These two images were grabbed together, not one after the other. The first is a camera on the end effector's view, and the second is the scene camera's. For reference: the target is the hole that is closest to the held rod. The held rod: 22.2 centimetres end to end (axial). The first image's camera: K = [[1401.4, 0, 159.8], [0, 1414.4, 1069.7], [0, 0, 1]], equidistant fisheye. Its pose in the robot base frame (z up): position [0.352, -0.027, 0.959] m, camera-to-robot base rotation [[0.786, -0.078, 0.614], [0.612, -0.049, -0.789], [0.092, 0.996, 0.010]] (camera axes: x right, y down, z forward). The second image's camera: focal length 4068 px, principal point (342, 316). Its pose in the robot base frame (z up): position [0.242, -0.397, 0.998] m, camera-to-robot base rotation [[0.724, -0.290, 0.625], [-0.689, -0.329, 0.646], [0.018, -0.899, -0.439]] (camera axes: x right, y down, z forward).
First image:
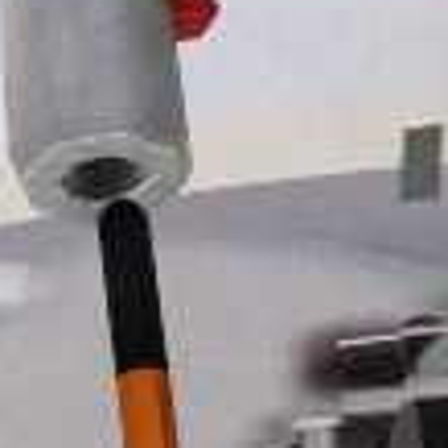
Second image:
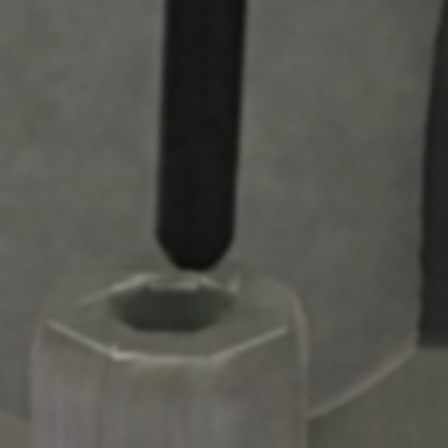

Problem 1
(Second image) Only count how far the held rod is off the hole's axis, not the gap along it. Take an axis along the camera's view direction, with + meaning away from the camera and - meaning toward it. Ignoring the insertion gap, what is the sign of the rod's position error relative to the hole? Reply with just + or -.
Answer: +

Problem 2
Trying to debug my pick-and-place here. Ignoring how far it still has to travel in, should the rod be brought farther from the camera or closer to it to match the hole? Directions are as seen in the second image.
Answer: Closer

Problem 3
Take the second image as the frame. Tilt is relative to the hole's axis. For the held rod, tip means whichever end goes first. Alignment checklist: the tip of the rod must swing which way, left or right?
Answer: right

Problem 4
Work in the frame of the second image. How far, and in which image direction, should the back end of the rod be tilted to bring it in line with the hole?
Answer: 2° to the left

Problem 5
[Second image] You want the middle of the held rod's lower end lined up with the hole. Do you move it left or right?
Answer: left

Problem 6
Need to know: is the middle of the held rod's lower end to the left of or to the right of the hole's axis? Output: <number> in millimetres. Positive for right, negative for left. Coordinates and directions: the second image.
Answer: 2.1
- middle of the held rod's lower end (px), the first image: (120, 205)
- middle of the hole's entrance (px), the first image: (104, 181)
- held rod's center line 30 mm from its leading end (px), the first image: (144, 395)
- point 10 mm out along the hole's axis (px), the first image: (110, 240)
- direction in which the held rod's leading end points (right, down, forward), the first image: [-0.11, -0.99, -0.05]
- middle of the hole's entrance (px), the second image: (170, 303)
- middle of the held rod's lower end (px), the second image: (194, 264)
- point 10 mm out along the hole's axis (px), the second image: (170, 200)
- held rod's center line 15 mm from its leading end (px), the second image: (201, 107)
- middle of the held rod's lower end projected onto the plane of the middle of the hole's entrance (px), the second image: (194, 295)
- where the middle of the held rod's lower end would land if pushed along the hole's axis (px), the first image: (119, 187)

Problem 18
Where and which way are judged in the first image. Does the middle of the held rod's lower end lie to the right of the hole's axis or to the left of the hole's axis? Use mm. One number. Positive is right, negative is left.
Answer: 1.9

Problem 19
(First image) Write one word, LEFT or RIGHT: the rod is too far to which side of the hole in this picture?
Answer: RIGHT

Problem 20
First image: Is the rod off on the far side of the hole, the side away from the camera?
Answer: Yes

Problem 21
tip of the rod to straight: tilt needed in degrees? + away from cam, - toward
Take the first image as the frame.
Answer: +2°

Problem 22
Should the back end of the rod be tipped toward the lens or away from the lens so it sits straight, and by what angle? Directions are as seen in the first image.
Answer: Toward the lens, 2°
